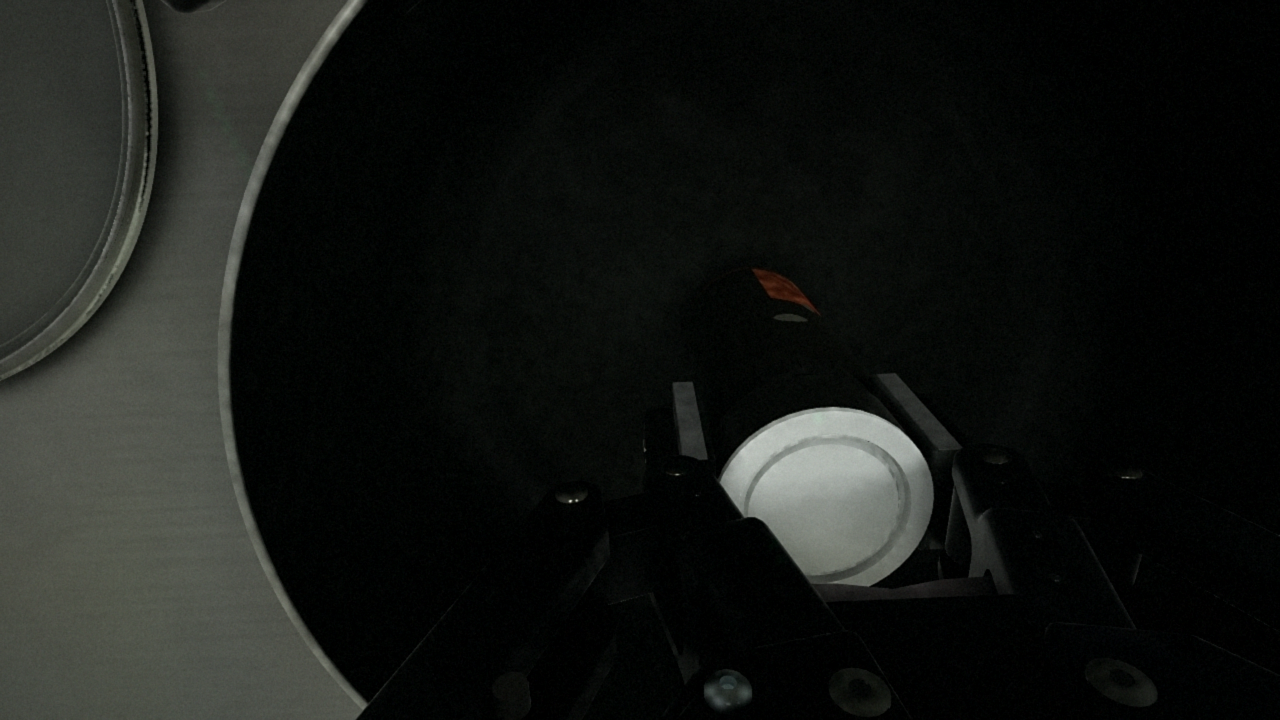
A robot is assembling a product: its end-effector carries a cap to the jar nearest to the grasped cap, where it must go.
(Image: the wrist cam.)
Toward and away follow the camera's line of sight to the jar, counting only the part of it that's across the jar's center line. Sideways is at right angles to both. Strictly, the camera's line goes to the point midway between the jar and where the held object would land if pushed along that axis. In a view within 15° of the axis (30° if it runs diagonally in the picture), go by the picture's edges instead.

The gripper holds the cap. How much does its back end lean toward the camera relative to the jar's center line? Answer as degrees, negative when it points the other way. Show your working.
If it were straight, the cap would be seen about 33° from end-on
It's seen about 33° from end-on
Its back end leans 33 - 33 = 0°
Answer: 0
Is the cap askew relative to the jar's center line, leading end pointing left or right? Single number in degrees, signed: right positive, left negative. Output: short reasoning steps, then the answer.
Leading end at (802, 465)
10 mm back along its center line: (814, 491)
If it were straight, that would be at (814, 492)
The difference has a component of 0.2 px right
At about 5.19 px/mm, that's 0.2 / 5.19 = 0.0 mm
Its back end leans asin(0.0 / 10) = 0° that way
Answer: 0
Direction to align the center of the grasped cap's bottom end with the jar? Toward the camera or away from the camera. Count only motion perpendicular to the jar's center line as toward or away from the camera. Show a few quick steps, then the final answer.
Leading end at (802, 465), jar at (803, 438)
Gap along the axis ≈ 14.8 mm
Pushed straight on, it lands at (787, 432)
Its miss has a component of 12.5 px toward the camera
Scale that way ≈ 3.83 px/mm
Offset = 12.5 / 3.83 = 3.3 mm
Answer: away
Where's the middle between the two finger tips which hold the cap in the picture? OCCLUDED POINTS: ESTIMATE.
(779, 414)
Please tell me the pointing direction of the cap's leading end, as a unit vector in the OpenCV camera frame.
[-0.02, -0.36, 0.93]
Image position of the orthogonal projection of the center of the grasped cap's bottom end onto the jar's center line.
(820, 472)
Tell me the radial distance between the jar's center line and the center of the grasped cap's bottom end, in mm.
4.3
